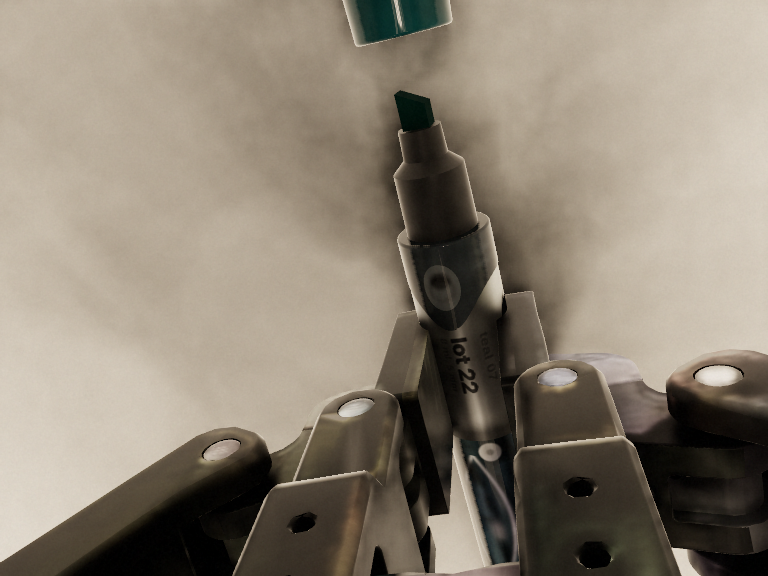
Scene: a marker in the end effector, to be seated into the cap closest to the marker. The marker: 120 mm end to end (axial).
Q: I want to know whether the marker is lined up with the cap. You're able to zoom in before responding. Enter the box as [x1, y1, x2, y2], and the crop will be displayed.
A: [230, 0, 570, 340]
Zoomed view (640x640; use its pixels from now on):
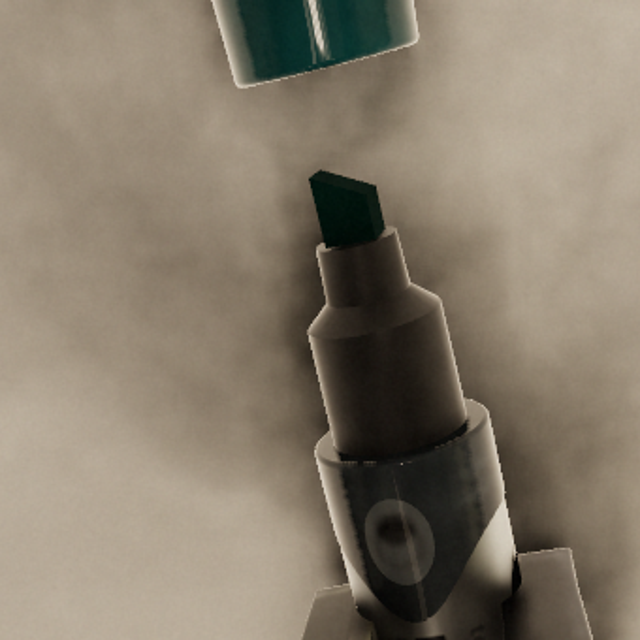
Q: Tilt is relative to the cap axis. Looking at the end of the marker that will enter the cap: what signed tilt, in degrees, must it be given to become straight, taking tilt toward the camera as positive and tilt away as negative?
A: -3°
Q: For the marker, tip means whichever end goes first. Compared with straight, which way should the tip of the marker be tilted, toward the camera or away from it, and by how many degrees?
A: Away from the camera, 3°
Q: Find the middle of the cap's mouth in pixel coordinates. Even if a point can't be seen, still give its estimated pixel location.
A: [327, 65]
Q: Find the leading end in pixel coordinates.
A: [330, 170]
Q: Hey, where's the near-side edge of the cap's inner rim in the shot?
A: [328, 67]
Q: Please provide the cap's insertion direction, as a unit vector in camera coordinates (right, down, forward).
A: [-0.23, -0.91, -0.34]
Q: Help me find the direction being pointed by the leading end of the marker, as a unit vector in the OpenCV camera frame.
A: [-0.25, -0.89, -0.38]
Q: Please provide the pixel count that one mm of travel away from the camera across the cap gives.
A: 0.2
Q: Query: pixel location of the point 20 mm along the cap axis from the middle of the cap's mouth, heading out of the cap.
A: [376, 288]
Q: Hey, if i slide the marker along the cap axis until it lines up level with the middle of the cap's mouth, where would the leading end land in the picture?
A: [308, 71]
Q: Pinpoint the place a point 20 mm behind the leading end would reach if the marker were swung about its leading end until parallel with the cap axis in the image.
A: [379, 391]
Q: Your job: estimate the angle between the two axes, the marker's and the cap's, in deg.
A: 3°
